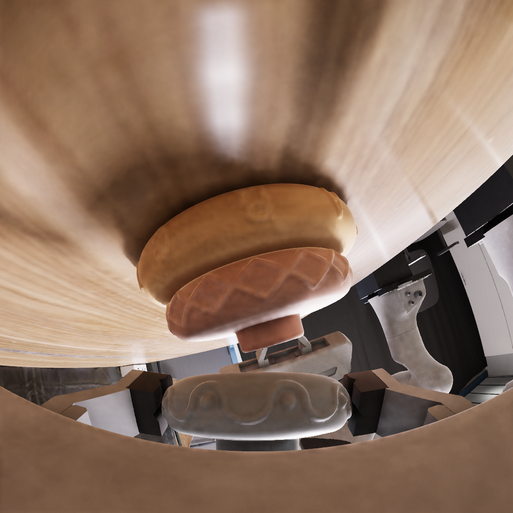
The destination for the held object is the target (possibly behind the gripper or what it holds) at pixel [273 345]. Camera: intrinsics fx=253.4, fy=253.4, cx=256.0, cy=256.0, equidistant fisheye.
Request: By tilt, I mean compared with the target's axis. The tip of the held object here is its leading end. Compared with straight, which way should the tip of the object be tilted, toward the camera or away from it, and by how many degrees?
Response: Toward the camera, 20°
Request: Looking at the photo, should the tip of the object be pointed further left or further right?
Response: It should be pointed further left.
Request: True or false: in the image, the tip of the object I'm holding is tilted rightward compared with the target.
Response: True
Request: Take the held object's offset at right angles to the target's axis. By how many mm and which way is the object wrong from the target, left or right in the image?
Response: 10.5 mm left
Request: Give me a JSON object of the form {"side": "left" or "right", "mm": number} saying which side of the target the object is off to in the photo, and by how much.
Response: {"side": "left", "mm": 10.5}
